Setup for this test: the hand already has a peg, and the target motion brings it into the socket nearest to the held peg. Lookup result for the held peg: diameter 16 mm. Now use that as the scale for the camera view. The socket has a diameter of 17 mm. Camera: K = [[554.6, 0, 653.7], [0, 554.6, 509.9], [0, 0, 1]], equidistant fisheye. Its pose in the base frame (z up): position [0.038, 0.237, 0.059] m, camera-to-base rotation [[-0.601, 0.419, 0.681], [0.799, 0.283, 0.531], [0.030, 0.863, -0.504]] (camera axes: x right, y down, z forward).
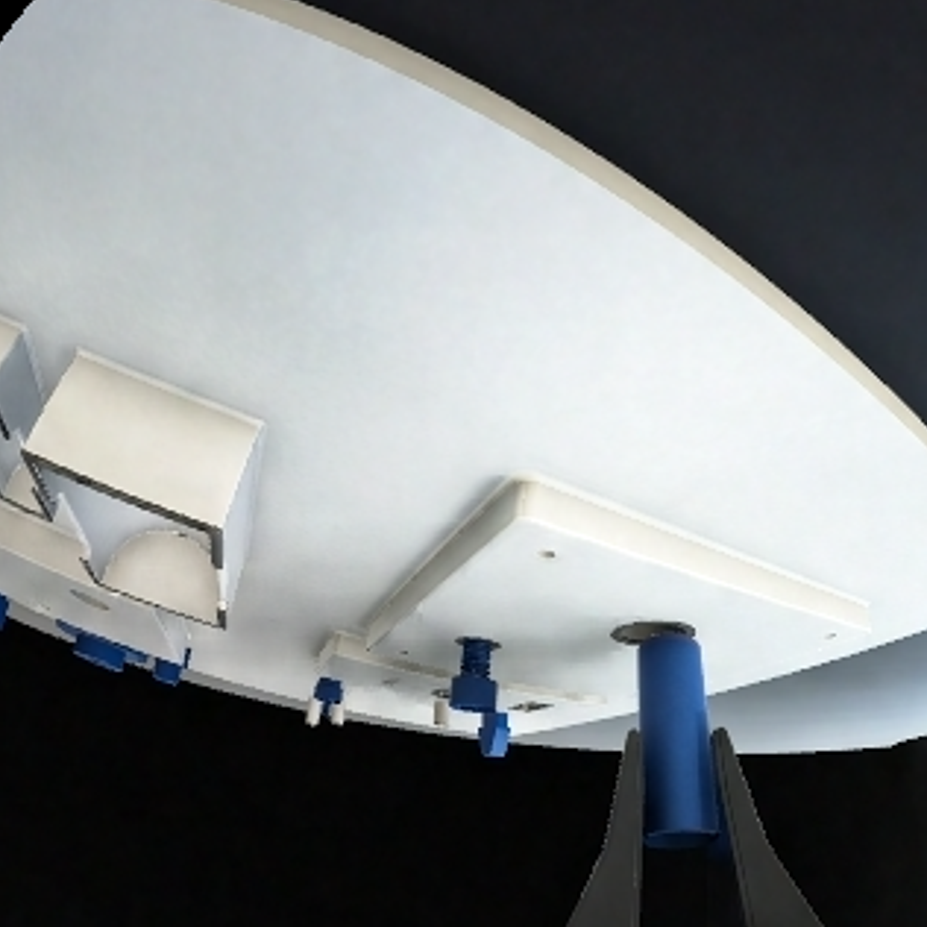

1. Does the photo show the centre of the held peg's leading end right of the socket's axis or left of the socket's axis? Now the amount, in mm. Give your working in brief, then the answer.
Leading end at (668, 649), socket at (653, 634)
Gap along the axis ≈ 4.2 mm
Pushed straight in, it lands at (668, 633)
Its miss has a component of 14.8 px right
Scale that way ≈ 3.94 px/mm
Offset = 14.8 / 3.94 = 3.8 mm
Answer: Right, 3.8 mm
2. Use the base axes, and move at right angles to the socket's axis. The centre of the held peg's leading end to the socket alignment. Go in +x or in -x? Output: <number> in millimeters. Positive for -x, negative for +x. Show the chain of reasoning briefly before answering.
Move right ≈ -3.8 mm, along [-0.62, 0.79, 0.00]
Move away from the camera ≈ 0.1 mm, along [0.79, 0.62, 0.00]
x: -3.8 × -0.62 + 0.1 × 0.79 = 2.4 mm
Answer: -2.4
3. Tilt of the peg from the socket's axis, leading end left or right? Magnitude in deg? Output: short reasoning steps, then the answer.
Leading end at (668, 649)
30 mm back along its center line: (675, 759)
If it were straight, that would be at (673, 768)
The difference has a component of 1.7 px right
At about 4.39 px/mm, that's 1.7 / 4.39 = 0.4 mm
Its rear end leans asin(0.4 / 30) = 1° that way, so its leading end points left
Answer: Left, 1°
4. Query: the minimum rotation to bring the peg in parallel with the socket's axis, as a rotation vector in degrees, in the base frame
[-11, 15, 0]
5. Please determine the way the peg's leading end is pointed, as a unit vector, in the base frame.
[0.25, 0.18, -0.95]
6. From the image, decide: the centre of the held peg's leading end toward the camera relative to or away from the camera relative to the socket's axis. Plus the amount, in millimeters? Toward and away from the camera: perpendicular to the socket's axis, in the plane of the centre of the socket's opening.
Can't tell exactly from this view: probably between 9.0 mm toward and 2.0 mm away. A closer look or another angle would help.
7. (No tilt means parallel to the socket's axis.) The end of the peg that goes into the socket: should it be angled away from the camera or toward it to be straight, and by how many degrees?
Toward the camera, 18°
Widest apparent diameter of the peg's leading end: 64 px
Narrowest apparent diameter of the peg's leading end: 35 px
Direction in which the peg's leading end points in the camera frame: [-0.03, -0.66, 0.75]
